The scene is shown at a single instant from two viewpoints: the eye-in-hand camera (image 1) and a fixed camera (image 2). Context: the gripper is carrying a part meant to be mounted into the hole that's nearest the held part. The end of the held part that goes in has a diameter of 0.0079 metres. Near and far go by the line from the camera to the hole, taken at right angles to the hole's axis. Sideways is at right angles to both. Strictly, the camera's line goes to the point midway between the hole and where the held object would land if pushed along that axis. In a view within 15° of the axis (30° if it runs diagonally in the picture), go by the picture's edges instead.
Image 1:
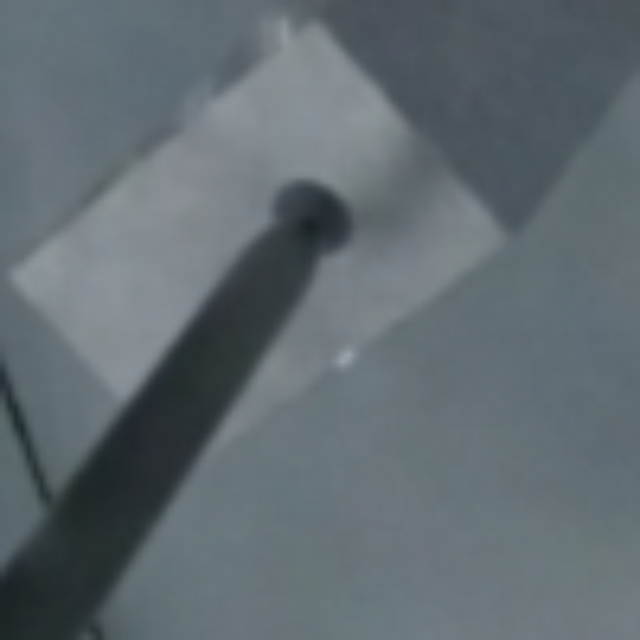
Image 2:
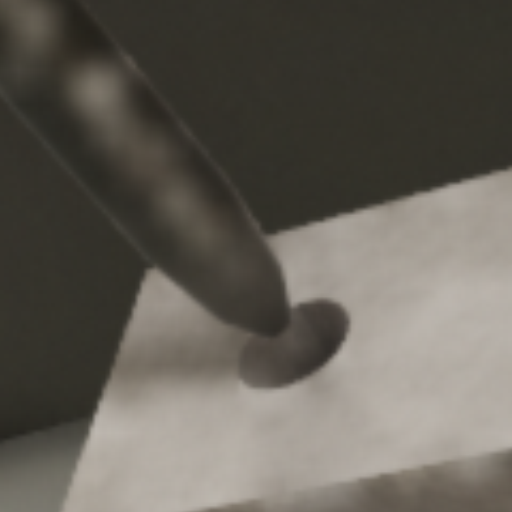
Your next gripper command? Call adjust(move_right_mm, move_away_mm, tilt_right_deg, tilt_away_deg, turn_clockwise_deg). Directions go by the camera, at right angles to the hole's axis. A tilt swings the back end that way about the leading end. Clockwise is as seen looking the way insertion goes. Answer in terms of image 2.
adjust(0.1, -0.1, 7, -6, 0)

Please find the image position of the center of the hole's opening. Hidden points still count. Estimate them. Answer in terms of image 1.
(311, 218)

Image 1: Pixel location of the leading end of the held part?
(307, 224)

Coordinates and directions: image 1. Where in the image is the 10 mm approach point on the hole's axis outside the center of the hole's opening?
(270, 266)

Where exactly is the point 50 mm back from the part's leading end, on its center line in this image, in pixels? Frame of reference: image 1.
(139, 464)

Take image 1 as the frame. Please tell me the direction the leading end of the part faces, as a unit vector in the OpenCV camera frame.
[0.21, -0.32, 0.92]

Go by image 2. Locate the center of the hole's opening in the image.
(292, 344)

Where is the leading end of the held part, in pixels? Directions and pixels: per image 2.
(281, 330)

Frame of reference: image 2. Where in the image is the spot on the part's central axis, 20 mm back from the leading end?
(105, 123)

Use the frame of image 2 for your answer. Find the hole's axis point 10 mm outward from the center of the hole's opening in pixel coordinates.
(226, 241)

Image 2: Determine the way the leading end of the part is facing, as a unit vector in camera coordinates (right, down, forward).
[0.62, 0.61, 0.48]

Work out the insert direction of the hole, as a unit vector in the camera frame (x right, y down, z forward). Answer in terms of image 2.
[0.51, 0.63, 0.59]

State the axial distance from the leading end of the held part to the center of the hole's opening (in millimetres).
1.4 mm

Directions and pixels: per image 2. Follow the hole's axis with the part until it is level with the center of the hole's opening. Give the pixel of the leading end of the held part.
(290, 344)

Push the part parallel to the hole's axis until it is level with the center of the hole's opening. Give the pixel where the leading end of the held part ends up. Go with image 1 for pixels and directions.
(313, 217)
